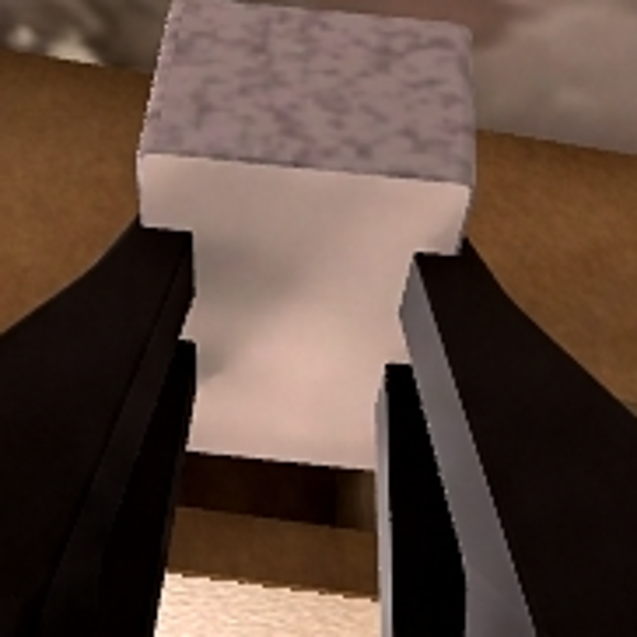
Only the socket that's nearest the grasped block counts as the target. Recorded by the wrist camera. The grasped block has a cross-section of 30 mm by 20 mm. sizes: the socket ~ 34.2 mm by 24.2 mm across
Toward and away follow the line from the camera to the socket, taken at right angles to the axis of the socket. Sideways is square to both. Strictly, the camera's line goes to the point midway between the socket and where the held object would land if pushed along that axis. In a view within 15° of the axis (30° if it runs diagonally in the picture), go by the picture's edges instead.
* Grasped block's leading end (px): (283, 388)
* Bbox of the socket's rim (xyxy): [129, 330, 388, 534]
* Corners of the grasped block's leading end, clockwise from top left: (179, 310), (400, 333), (397, 474), (155, 449)
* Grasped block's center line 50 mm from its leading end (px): (308, 137)
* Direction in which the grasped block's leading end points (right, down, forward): [-0.05, 0.68, 0.73]
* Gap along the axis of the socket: 1.32 cm
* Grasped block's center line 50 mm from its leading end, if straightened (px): (374, 178)
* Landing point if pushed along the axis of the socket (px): (266, 427)
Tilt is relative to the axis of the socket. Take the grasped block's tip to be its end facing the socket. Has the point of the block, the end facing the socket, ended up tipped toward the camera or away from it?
Toward the camera
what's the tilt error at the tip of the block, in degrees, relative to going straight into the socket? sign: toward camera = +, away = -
+2°
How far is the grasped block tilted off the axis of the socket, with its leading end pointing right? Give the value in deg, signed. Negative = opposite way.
+9
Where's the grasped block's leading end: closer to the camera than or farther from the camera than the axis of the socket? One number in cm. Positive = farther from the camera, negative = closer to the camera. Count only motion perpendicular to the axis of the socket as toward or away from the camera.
+0.02
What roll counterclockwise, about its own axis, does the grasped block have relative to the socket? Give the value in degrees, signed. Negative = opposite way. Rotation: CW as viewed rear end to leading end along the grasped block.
-1
